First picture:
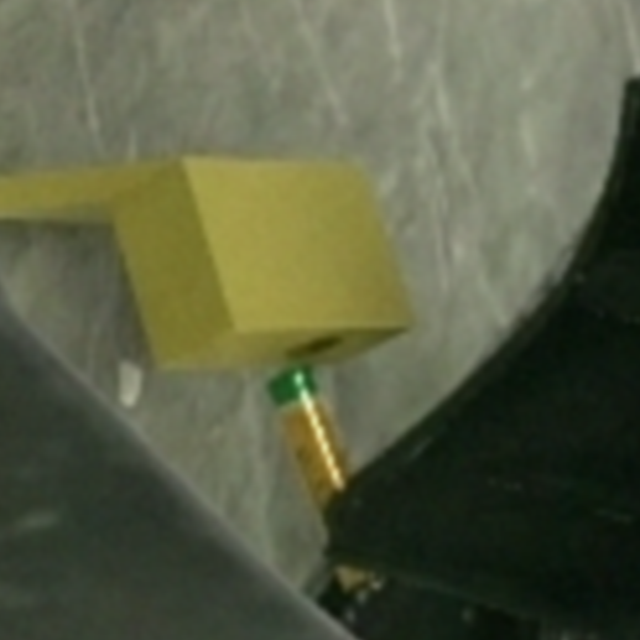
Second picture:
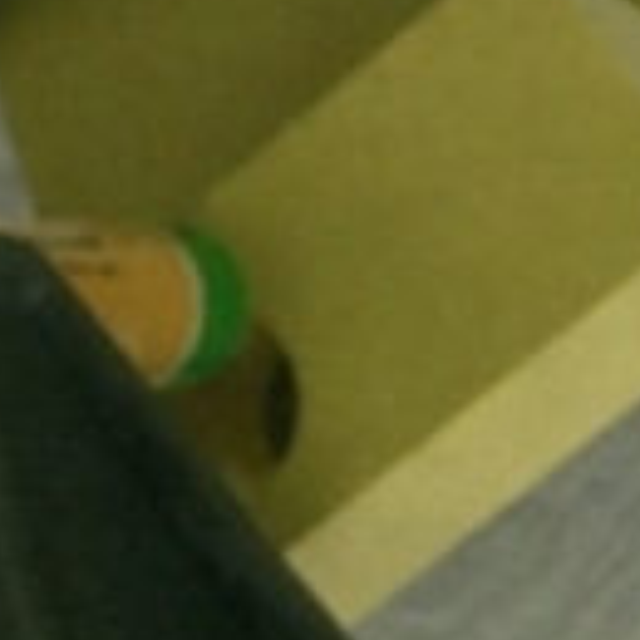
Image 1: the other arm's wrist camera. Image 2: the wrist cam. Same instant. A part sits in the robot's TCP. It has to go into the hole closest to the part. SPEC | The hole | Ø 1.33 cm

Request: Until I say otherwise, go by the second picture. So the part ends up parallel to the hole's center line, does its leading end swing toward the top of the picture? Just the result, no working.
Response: no
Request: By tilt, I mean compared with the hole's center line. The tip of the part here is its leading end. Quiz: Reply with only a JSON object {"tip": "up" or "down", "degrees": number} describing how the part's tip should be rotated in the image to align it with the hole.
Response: {"tip": "down", "degrees": 4.8}
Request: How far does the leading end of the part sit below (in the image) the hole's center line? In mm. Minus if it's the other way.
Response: -6
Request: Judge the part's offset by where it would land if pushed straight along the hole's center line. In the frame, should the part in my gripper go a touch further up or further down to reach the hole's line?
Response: down
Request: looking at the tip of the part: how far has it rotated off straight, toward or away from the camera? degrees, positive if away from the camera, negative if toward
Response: -7.2°
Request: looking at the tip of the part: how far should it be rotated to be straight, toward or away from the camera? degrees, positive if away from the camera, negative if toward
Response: +7.2°
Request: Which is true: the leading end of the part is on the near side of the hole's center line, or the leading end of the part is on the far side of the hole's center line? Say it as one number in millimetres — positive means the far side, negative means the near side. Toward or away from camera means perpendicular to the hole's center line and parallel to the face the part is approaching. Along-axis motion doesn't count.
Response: 0
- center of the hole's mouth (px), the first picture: (312, 347)
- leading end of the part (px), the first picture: (285, 368)
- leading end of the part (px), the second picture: (190, 302)
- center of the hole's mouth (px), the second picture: (201, 403)
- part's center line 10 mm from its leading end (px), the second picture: (103, 305)
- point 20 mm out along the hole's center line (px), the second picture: (60, 396)
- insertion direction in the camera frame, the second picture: [0.40, 0.16, 0.90]
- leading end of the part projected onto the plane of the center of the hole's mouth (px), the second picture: (205, 304)
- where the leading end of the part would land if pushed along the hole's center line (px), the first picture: (281, 357)
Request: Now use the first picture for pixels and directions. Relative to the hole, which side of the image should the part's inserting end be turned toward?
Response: Right
